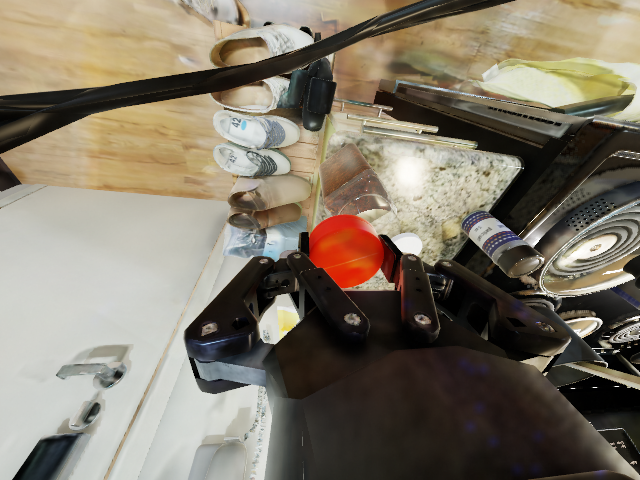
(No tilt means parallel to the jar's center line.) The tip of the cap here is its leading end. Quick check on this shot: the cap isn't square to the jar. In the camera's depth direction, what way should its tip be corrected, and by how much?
Toward the camera, 7°
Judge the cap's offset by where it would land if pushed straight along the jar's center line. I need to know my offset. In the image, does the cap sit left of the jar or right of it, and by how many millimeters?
Left of it, 24.5 mm
